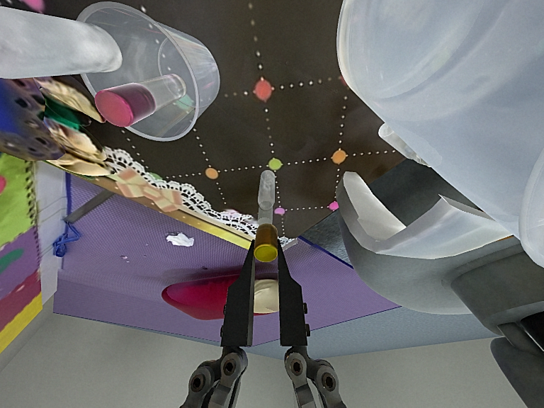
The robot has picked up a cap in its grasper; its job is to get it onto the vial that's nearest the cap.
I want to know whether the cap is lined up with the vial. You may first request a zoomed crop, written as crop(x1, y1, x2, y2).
crop(220, 190, 320, 290)
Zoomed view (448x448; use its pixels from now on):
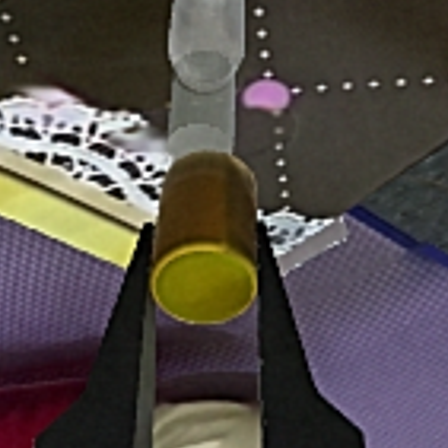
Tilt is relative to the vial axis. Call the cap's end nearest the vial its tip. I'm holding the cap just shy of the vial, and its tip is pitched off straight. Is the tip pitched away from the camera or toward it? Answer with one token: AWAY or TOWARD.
AWAY
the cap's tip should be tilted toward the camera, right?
yes
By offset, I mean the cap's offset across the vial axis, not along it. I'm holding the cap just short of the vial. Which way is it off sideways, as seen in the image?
Right.
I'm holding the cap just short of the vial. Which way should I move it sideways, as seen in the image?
Left.
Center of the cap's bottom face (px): (208, 189)
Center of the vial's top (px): (199, 147)
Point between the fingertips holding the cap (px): (205, 221)
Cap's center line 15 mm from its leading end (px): (206, 248)
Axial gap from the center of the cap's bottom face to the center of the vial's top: 10.3 mm
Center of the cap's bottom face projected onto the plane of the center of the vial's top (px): (210, 146)
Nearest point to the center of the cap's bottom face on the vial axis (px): (197, 190)
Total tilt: 12 degrees
